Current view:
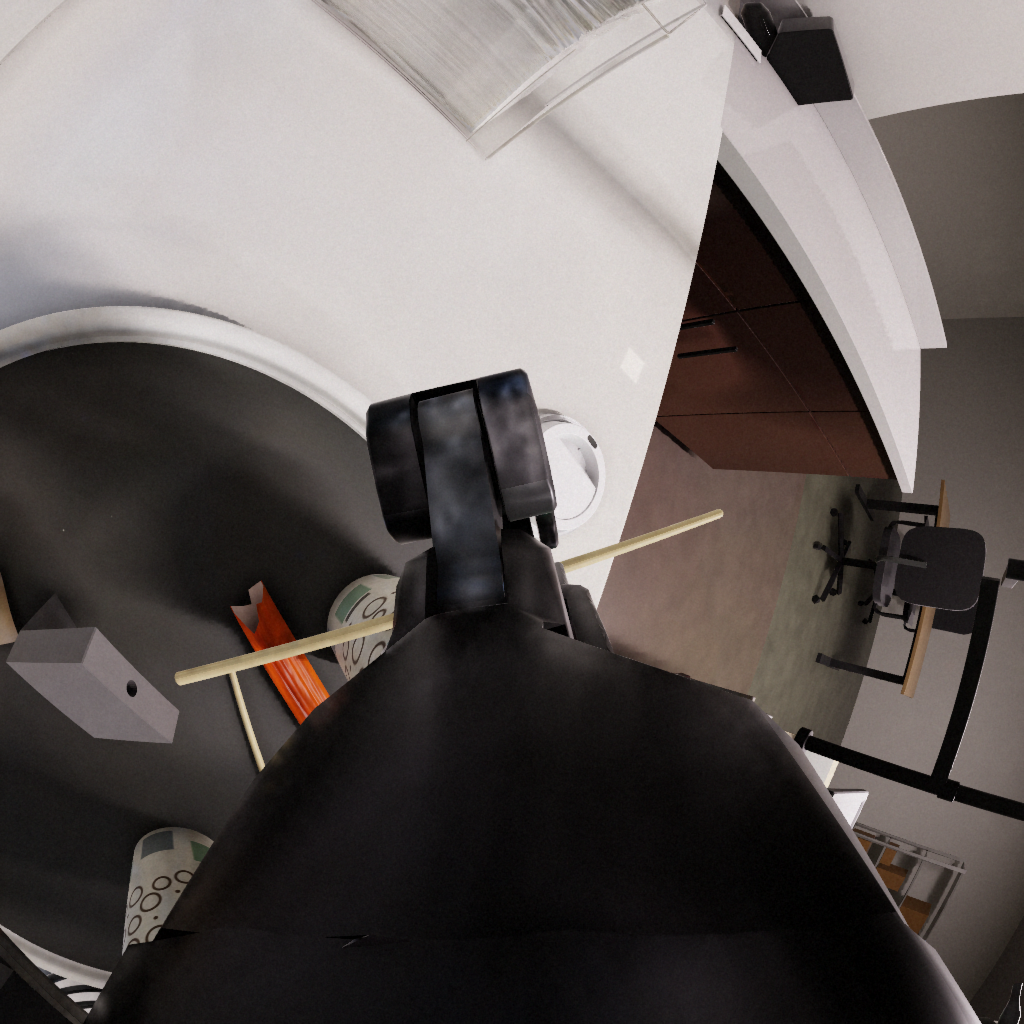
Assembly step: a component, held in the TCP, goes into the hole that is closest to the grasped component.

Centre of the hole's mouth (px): [131, 688]
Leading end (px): [177, 679]
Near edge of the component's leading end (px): [174, 678]
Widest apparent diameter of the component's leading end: 14 px
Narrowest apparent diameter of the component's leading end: 6 px
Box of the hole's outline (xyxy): [126, 680, 137, 697]
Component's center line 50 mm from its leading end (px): [305, 645]
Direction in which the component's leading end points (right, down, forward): [-0.93, 0.26, -0.26]
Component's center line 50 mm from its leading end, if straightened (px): [302, 673]
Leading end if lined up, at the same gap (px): [175, 688]
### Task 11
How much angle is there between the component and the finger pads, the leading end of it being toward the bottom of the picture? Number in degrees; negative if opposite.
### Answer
0
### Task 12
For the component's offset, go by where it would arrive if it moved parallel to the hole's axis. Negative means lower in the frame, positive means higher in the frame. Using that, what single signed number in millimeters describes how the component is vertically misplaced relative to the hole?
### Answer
+3.2 mm
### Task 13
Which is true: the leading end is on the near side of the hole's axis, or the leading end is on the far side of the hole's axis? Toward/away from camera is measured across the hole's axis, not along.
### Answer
Far side
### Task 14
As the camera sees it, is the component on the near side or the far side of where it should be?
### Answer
the far side
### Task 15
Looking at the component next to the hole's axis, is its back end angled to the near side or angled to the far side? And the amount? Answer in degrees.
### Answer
Far side, 10 degrees
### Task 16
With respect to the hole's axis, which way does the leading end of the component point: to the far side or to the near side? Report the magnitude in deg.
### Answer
Near side, 10 degrees
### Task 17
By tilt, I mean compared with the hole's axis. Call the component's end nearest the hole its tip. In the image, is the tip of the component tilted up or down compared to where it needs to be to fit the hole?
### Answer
down
